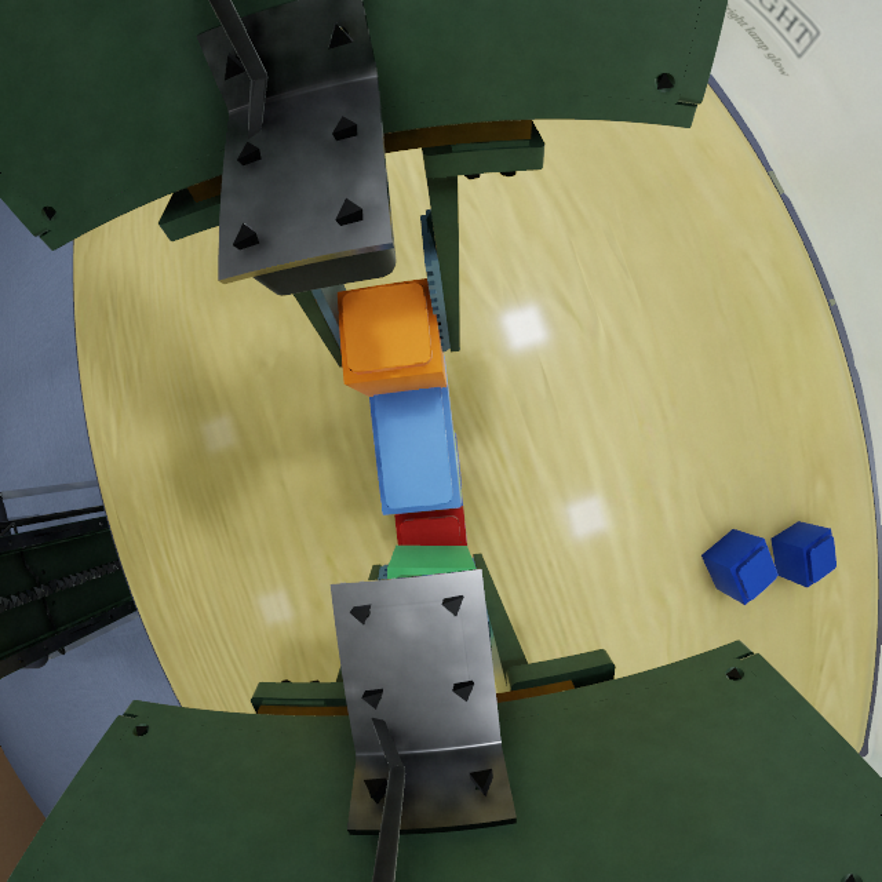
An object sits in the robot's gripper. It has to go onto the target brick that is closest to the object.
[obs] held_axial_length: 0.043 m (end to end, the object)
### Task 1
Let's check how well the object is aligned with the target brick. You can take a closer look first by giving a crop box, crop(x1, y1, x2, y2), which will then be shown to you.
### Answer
crop(320, 460, 520, 660)
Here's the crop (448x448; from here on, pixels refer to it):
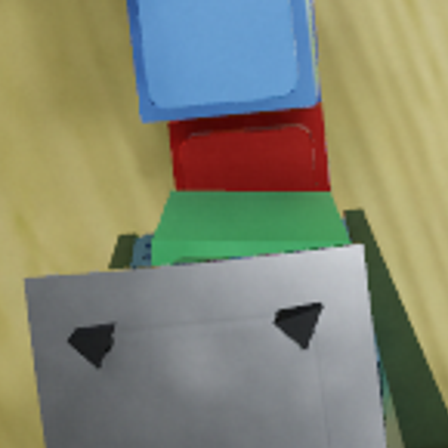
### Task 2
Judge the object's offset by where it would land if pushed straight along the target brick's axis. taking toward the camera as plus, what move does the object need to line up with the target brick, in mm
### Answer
+14 mm
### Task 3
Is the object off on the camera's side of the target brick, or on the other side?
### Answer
the other side
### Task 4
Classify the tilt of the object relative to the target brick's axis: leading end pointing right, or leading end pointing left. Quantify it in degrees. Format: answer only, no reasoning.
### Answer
4° left
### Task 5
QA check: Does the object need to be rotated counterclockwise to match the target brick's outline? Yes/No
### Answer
Yes
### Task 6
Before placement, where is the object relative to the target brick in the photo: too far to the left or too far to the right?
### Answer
It's too far to the right.
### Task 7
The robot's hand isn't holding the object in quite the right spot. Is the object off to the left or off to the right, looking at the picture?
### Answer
It's off to the right.
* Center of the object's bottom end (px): (250, 268)
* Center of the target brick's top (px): (250, 196)
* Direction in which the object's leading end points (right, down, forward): [-0.02, 0.02, 1.00]
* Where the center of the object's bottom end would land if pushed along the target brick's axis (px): (251, 262)
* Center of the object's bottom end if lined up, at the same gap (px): (249, 200)
